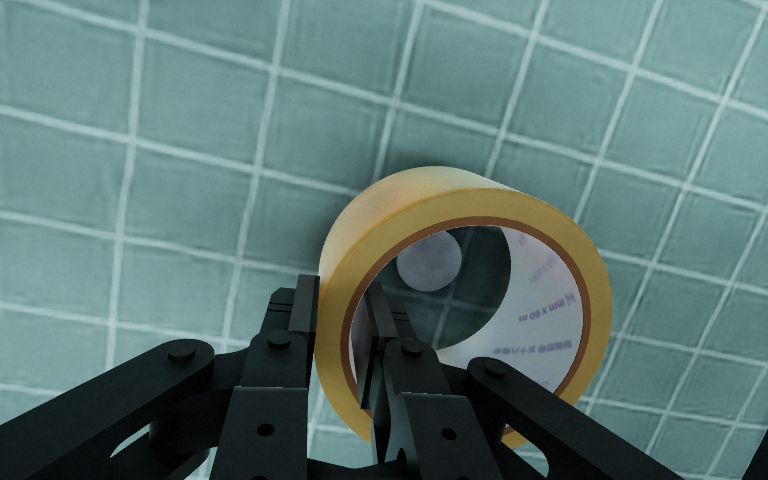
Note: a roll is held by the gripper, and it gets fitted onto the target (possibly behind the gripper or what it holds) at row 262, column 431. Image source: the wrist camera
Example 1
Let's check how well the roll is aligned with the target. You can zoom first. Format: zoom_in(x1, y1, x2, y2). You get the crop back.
zoom_in(230, 130, 570, 470)
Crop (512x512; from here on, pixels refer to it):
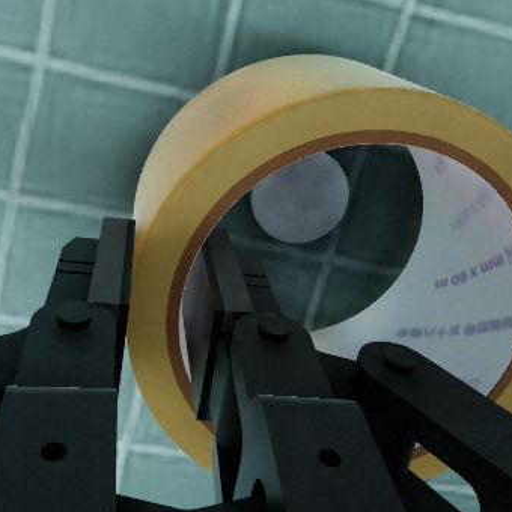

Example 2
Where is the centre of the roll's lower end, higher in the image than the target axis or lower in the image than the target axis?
lower

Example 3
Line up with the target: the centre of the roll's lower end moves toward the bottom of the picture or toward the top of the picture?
up

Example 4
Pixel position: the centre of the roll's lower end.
(299, 220)

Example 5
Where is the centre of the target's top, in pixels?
(302, 199)

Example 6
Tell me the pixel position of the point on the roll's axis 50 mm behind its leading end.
(354, 308)

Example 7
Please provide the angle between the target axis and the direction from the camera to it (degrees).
24 degrees

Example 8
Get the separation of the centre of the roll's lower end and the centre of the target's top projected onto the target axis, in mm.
0.4 mm

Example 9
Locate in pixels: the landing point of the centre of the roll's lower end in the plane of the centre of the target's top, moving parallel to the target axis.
(299, 219)

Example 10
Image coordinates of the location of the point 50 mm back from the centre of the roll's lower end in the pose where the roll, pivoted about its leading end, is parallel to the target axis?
(355, 306)
